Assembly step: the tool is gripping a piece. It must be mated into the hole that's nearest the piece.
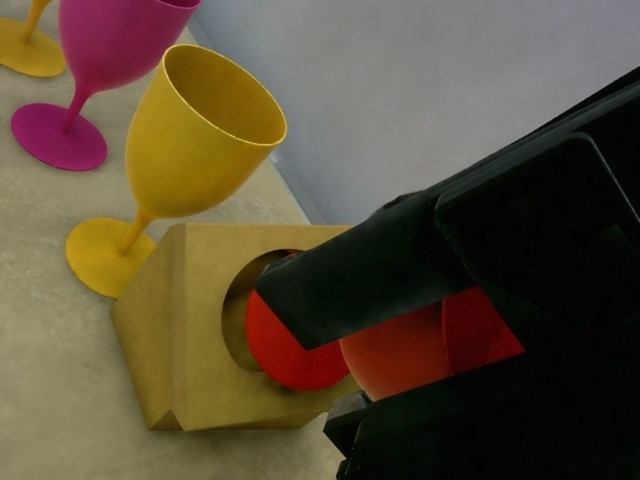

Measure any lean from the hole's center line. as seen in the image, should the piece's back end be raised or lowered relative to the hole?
it should be lowered.
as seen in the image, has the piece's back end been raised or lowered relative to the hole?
it's been raised.
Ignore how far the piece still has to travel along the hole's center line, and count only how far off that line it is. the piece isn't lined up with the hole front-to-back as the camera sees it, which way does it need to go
forward, toward the camera
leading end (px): (309, 320)
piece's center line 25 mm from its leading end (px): (330, 321)
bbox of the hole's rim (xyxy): [221, 248, 348, 384]
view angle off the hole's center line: 22°
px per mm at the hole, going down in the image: 1.8
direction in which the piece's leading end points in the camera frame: [-0.43, 0.11, 0.89]
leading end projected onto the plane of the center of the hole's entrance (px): (301, 317)
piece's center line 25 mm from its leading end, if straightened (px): (329, 326)
